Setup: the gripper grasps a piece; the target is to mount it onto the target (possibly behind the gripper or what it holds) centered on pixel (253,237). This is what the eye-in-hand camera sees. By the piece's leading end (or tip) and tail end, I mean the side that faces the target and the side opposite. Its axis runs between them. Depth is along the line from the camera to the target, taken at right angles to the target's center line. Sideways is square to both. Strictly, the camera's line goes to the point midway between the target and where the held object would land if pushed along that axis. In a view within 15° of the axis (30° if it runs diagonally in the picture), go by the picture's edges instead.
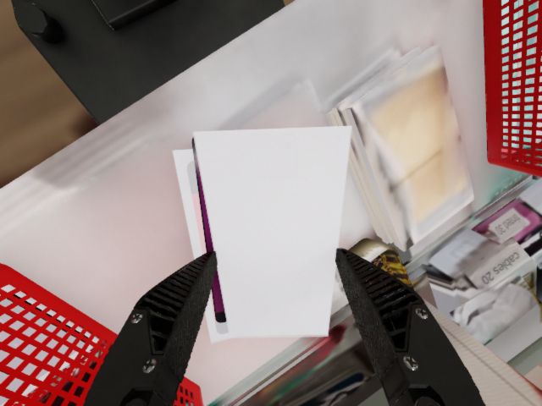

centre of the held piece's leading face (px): [275, 256]
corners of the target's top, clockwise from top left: [189, 133], [299, 131], [295, 306], [215, 324]
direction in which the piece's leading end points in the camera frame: [0.01, -0.39, 0.92]
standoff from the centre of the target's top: 21.9 mm
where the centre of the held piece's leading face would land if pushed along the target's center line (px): [268, 242]
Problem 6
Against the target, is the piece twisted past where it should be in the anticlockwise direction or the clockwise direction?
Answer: anticlockwise
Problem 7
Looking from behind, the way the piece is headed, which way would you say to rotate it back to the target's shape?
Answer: Clockwise.
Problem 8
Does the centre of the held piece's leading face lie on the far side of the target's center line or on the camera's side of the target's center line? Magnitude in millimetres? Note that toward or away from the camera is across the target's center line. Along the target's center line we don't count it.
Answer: far side, 9.7 mm
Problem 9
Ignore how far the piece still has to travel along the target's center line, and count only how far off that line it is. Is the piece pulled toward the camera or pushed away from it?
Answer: pushed
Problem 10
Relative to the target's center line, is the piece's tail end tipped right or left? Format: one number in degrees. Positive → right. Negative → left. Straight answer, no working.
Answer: -15.8
